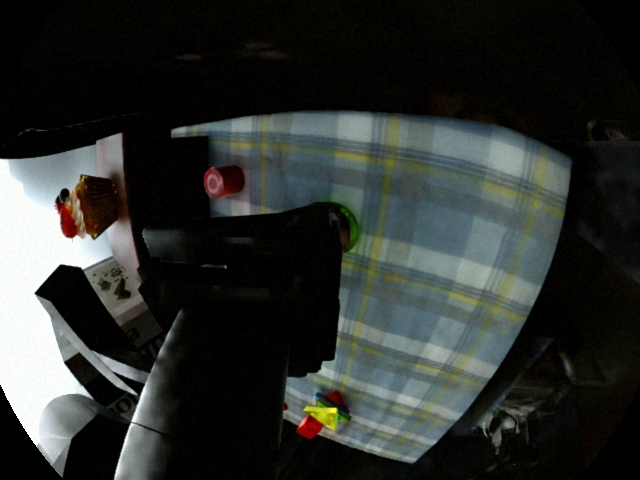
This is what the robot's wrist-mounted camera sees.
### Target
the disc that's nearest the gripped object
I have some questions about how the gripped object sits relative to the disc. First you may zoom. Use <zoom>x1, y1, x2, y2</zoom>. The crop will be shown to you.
<zoom>270, 180, 380, 290</zoom>
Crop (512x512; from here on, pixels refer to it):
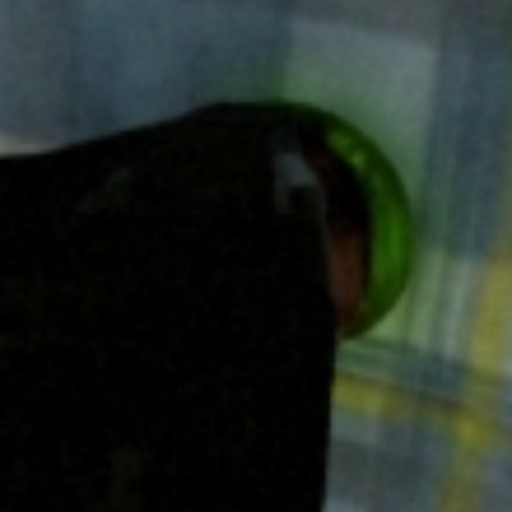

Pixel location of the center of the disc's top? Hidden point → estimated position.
(276, 234)

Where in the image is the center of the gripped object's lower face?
(251, 230)

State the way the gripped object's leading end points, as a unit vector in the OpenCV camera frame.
[0.36, -0.49, 0.80]

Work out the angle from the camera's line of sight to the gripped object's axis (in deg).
35°

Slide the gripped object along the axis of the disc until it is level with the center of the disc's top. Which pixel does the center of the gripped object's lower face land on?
(262, 223)

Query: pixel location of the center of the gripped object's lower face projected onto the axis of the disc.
(265, 242)

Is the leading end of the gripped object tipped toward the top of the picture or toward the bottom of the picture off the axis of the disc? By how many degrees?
Up, 10°

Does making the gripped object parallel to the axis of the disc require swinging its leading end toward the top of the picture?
No

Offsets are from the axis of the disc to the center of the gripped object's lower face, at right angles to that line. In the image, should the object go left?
No

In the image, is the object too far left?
Yes

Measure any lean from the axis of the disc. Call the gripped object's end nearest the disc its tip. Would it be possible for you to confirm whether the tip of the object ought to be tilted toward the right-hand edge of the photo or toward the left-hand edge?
It ought to be tilted toward the right-hand edge.
